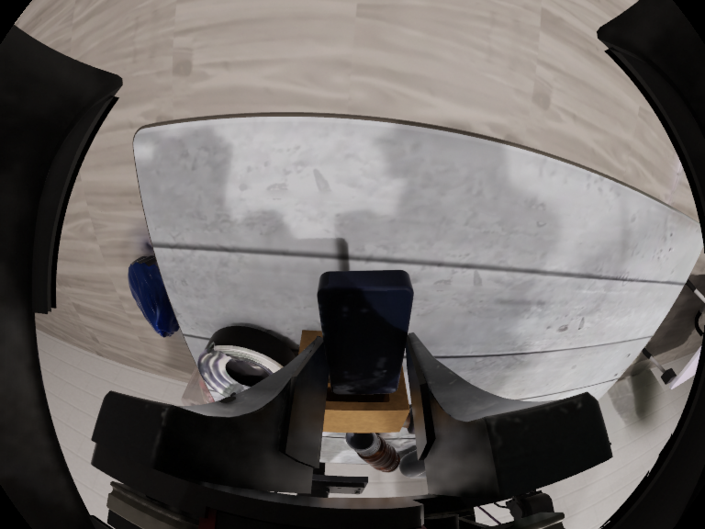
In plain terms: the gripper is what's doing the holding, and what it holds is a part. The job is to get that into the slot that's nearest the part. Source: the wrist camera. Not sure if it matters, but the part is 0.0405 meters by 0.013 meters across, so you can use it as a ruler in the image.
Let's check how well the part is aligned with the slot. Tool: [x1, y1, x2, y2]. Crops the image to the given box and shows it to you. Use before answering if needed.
[290, 280, 470, 460]
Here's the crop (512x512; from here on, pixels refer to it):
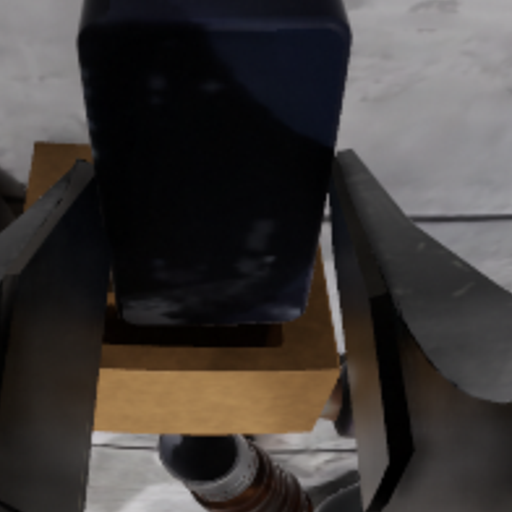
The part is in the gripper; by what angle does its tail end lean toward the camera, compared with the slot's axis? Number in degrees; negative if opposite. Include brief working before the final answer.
If it were straight, the part would be seen about 34° from end-on
It's seen about 30° from end-on
Its tail end leans 34 - 30 = 4° toward the camera, so its leading end points away from the camera
Answer: 4
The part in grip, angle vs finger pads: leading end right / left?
Left
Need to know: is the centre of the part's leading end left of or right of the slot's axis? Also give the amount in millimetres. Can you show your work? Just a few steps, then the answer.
Leading end at x=211, y=302, slot at x=189, y=321
Gap along the axis ≈ 4.6 mm
Pushed straight in, it lands at x=209, y=313
Its miss has a component of 17.6 px right
Scale that way ≈ 4.46 px/mm
Offset = 17.6 / 4.46 = 3.9 mm
Answer: 3.9 mm right
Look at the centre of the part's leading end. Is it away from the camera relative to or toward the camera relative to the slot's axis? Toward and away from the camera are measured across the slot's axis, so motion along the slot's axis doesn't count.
Away
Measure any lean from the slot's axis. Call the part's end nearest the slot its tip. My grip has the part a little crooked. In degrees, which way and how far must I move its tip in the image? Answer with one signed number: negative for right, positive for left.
5°
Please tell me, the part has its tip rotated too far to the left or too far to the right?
Too far to the right.
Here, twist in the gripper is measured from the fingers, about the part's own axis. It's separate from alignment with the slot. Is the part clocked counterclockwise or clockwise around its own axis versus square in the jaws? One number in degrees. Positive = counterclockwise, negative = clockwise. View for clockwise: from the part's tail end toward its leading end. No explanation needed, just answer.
2
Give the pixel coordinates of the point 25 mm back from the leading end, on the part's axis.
x=212, y=239
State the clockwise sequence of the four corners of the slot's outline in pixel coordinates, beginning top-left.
x=98, y=292, x=278, y=296, x=284, y=346, x=95, y=343
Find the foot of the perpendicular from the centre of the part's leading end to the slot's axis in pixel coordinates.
x=191, y=310
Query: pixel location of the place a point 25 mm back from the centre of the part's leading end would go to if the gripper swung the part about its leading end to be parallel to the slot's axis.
x=223, y=234
